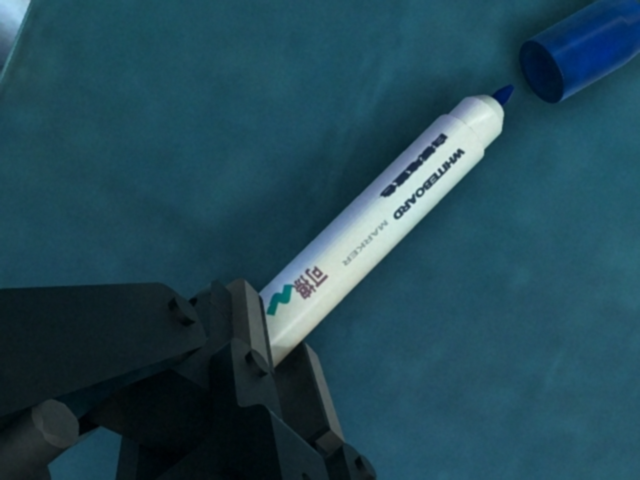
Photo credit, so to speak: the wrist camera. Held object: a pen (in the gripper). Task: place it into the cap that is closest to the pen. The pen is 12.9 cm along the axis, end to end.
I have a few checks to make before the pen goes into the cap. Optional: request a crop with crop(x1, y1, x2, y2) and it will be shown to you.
crop(420, 0, 630, 210)
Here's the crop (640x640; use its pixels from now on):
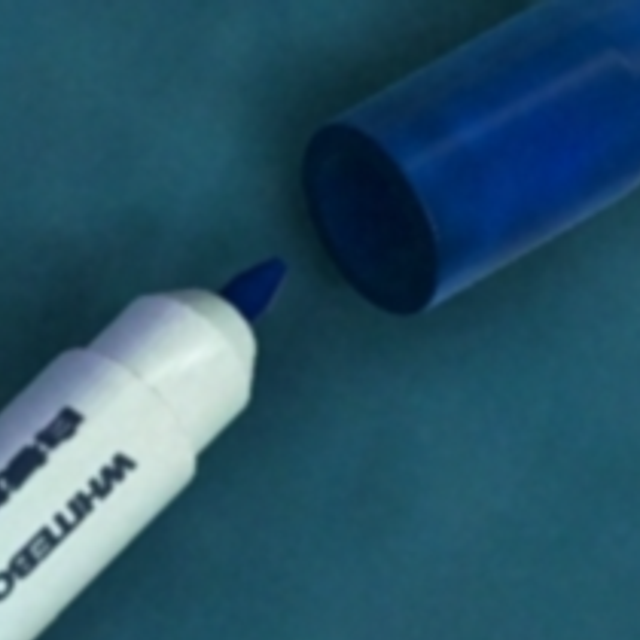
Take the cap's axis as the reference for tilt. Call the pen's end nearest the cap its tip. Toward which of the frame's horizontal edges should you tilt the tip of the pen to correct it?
Toward the bottom edge
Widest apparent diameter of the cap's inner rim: 151 px
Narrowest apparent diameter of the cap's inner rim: 77 px
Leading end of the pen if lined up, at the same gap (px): (259, 283)
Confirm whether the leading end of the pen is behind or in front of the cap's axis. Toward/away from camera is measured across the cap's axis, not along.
In front
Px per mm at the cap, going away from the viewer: 5.6
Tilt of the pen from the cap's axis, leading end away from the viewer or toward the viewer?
Away
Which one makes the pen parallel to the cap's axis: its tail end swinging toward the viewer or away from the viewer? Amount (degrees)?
Away, 7°
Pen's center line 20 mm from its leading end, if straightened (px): (84, 376)
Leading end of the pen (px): (278, 265)
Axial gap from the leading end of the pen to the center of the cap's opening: 11 mm
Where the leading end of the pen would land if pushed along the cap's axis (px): (387, 202)
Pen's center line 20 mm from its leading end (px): (126, 416)
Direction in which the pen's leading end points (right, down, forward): [0.71, -0.69, 0.15]
